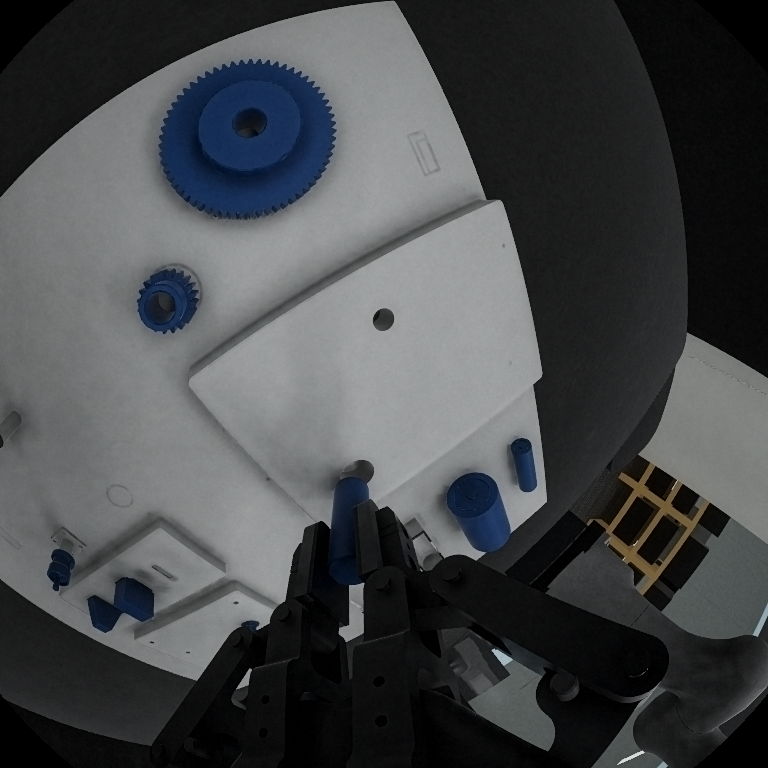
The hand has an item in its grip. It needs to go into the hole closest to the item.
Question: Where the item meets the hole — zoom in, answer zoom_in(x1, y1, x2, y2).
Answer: zoom_in(300, 410, 460, 570)
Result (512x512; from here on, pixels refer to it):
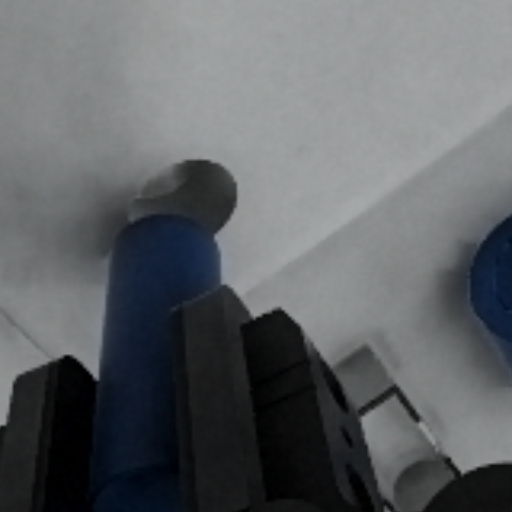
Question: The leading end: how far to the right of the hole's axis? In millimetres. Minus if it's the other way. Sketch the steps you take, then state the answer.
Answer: Leading end at [165, 257], hole at [184, 207]
Gap along the axis ≈ 5.9 mm
Pushed straight in, it lands at [151, 232]
Its miss has a component of 41.2 px to the left
Scale that way ≈ 6.73 px/mm
Offset = 41.2 / 6.73 = 6.1 mm
Final answer: -6.1
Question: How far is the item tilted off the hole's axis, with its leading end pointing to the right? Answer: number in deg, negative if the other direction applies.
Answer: 16
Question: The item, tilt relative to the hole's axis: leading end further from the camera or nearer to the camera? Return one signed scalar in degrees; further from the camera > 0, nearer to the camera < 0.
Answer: 14
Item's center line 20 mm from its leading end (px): [164, 345]
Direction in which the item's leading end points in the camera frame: [-0.07, -0.30, 0.95]
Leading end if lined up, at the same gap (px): [199, 231]
